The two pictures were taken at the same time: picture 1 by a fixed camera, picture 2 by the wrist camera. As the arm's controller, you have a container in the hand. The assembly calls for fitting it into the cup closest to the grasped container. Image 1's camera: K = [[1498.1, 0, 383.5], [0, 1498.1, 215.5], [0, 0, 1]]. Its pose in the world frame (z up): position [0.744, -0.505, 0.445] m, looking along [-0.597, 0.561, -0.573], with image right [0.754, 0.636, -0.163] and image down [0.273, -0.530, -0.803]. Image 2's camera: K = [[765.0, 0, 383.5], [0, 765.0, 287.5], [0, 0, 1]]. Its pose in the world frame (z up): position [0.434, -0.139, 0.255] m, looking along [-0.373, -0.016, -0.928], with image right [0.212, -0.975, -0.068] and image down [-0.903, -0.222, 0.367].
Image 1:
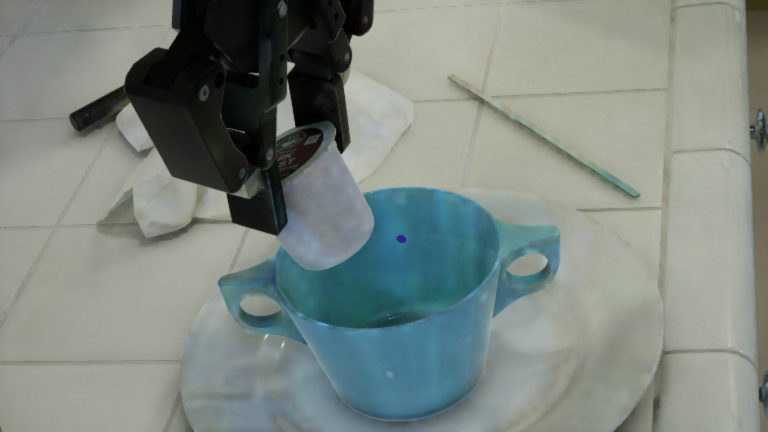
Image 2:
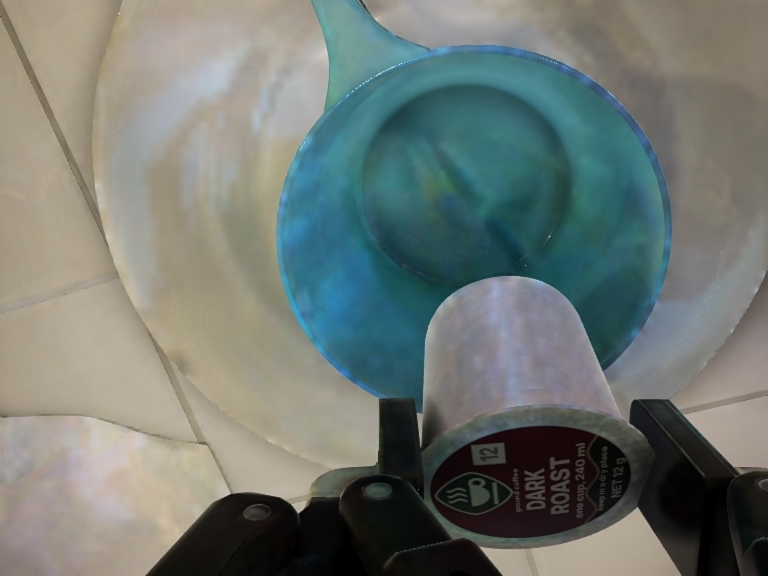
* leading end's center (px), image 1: [339, 244]
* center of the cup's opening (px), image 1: [386, 254]
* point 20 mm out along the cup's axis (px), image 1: [378, 215]
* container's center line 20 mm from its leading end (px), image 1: [314, 207]
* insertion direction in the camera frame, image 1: [0.16, 0.80, 0.57]
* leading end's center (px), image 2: [500, 325]
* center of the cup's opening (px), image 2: [469, 250]
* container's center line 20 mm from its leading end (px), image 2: [511, 388]
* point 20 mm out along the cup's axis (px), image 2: [473, 278]
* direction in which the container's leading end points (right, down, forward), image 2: [-0.01, -0.68, 0.74]
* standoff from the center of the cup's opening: 7.7 mm
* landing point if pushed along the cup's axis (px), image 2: [498, 313]
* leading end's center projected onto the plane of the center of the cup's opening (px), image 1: [342, 258]
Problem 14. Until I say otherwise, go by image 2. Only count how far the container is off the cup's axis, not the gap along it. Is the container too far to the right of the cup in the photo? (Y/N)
Y
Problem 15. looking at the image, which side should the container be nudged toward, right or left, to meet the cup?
left
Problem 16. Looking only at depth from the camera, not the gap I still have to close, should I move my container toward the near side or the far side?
Toward the near side.
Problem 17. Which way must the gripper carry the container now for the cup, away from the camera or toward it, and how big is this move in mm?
Toward the camera, 18.0 mm.
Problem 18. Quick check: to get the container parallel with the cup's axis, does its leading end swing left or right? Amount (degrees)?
right, 1°
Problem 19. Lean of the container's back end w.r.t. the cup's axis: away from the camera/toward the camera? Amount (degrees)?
away, 21°
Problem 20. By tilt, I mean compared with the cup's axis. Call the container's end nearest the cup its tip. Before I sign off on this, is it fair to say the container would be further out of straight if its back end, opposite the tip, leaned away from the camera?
Yes
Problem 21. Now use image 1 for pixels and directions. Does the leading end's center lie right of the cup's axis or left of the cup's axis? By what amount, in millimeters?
left, 18.3 mm
